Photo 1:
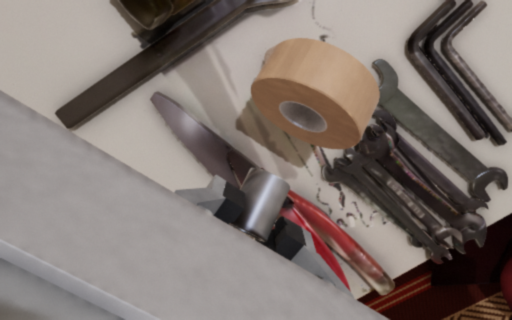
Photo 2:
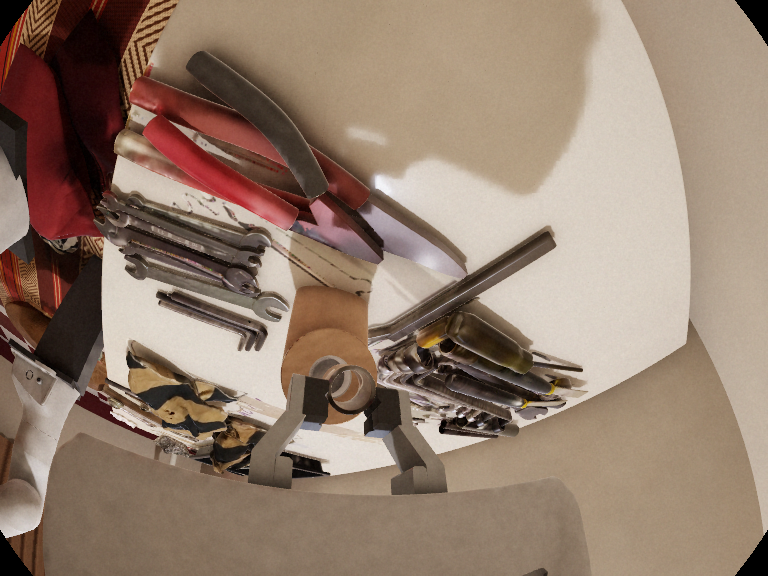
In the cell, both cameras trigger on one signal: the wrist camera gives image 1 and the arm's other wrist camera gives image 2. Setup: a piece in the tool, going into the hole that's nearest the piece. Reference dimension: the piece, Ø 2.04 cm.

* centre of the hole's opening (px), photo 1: [302, 117]
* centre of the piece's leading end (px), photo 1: [270, 177]
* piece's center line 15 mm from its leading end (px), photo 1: [256, 207]
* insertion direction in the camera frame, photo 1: [0.48, -0.85, 0.24]
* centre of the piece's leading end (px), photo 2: [342, 385]
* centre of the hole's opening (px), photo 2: [330, 377]
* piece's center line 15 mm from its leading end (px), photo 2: [347, 387]
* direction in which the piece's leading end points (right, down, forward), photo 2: [-0.27, 0.22, 0.94]
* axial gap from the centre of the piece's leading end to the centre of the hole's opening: 34.5 mm
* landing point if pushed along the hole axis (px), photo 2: [330, 380]
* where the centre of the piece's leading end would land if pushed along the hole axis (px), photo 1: [303, 116]
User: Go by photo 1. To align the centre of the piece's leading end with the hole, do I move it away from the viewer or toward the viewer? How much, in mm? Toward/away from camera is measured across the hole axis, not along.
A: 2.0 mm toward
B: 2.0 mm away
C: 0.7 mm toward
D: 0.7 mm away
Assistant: B
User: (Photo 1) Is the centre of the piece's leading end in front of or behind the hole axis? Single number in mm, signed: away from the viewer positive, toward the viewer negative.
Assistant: -2.0
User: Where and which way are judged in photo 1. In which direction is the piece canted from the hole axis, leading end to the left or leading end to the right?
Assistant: left
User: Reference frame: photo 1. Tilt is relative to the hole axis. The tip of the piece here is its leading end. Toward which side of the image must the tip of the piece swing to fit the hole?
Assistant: Right
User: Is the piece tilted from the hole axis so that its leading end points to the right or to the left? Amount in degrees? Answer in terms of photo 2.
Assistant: 3° right
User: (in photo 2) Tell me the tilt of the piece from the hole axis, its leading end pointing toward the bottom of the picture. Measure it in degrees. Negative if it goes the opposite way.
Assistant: -1
